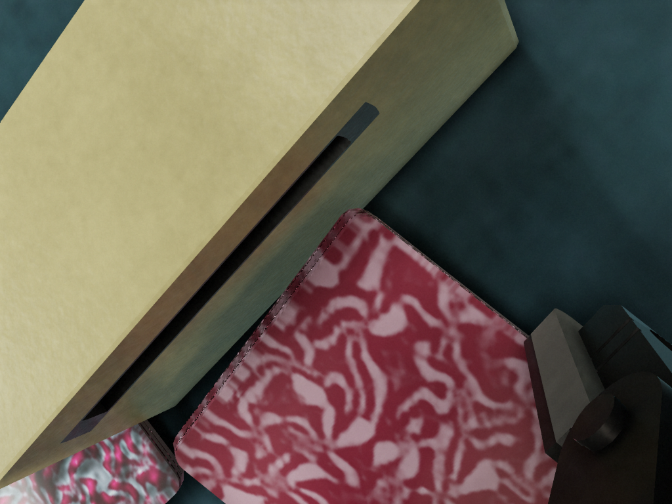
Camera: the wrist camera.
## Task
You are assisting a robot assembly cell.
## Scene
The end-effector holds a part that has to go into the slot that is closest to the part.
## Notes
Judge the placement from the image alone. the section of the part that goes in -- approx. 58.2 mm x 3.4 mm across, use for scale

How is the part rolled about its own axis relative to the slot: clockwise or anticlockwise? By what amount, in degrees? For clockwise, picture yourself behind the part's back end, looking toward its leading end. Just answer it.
1° anticlockwise

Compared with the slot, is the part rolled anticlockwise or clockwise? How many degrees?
1° anticlockwise

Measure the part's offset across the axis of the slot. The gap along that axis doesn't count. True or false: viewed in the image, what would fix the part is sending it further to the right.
False

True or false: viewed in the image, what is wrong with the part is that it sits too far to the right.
True

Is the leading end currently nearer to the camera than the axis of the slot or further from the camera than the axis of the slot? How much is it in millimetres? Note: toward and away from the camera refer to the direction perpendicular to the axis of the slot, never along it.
15 mm further

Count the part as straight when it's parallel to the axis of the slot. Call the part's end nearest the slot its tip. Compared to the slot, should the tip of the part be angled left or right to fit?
Right.

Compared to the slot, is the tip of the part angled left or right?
Left.

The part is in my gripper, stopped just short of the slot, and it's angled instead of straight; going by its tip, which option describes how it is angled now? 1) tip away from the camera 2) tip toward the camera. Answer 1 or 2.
2

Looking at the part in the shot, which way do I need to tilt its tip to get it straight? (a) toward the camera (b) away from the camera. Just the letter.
b
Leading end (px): [251, 333]
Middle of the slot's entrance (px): [208, 289]
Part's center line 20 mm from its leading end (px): [344, 407]
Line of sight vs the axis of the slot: 73°
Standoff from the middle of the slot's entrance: 6 mm
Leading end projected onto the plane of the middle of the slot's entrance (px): [228, 306]
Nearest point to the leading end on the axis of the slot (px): [234, 320]
